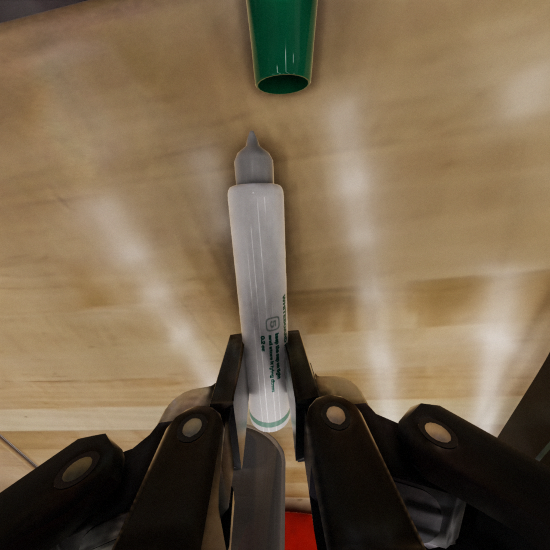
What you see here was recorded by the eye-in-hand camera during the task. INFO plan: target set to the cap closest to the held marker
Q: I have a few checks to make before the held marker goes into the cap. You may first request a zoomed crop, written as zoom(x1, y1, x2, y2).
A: zoom(150, 20, 400, 270)
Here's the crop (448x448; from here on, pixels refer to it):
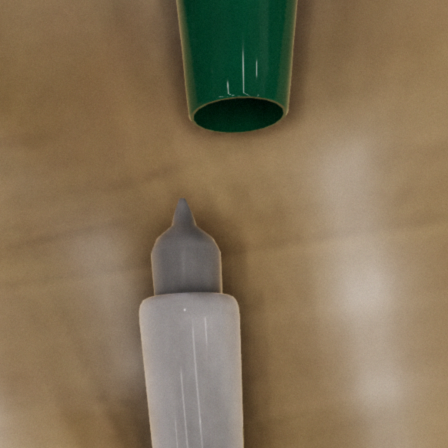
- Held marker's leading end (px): (182, 199)
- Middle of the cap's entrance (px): (238, 116)
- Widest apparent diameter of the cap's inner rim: 90 px
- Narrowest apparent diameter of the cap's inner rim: 34 px
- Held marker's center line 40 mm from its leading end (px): (197, 437)
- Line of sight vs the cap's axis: 74°
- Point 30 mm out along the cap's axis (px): (241, 323)
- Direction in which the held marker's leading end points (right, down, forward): [-0.04, -0.96, -0.28]
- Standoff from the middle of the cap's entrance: 10.3 mm
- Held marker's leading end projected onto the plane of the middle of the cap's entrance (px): (176, 117)
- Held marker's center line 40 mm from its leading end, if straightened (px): (197, 428)
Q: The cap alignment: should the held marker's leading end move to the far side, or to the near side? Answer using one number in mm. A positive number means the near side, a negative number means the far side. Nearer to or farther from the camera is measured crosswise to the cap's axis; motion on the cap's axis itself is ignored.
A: -0.6
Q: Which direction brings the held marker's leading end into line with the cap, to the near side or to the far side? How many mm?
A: Far side, 0.6 mm
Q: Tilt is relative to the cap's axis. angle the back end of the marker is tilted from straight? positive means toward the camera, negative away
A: +9°
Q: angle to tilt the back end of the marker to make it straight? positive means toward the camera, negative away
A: -9°
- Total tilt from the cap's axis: 9°
